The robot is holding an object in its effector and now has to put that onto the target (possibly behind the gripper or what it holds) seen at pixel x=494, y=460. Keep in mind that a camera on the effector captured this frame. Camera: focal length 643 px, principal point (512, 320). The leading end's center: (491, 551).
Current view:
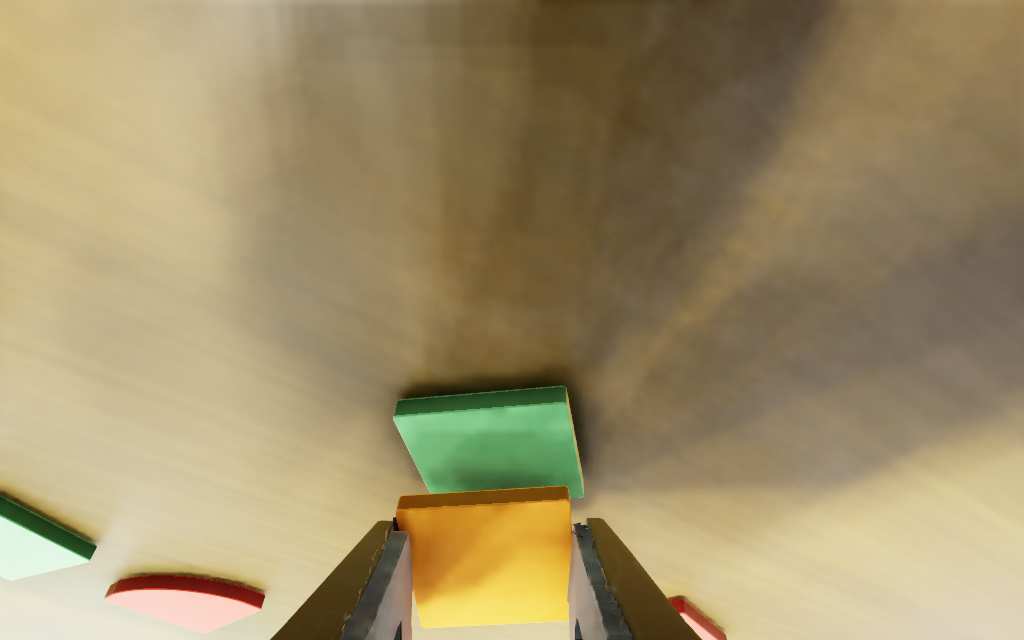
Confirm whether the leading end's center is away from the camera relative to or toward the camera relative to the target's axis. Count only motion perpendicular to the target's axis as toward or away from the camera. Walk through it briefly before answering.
Leading end at (491, 551), target at (494, 460)
Gap along the axis ≈ 9.0 mm
Pushed straight on, it lands at (494, 498)
Its miss has a component of 38.1 px away from the camera
Scale that way ≈ 3.43 px/mm
Offset = 38.1 / 3.43 = 11.1 mm
Answer: Away

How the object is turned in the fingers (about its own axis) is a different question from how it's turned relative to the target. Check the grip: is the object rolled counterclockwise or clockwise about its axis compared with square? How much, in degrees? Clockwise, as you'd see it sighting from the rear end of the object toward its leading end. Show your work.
Across its leading end, its midline runs from (411, 556) to (572, 547)
Square in the fingers, that would run from (411, 549) to (572, 553)
So it's rolled about 6° counterclockwise
Answer: Counterclockwise, 6 degrees

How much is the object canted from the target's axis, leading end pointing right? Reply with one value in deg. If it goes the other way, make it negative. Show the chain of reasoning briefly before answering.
Leading end at (491, 551)
10 mm back along its center line: (488, 607)
If it were straight, that would be at (487, 619)
The difference has a component of 0.4 px right
At about 7.12 px/mm, that's 0.4 / 7.12 = 0.1 mm
Its rear end leans asin(0.1 / 10) = 1° that way, so its leading end points left
Answer: -1

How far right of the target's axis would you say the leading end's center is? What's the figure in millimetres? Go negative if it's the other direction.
0.4

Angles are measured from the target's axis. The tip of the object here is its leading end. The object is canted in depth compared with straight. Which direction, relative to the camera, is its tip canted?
Away from the camera

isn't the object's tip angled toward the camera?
no

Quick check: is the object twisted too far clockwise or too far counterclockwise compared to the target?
clockwise

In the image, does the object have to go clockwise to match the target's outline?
No.

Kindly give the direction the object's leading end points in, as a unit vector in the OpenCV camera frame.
[0.01, -0.45, 0.89]

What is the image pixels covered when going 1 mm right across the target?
6.6

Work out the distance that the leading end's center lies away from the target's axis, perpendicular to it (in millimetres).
11.1 mm
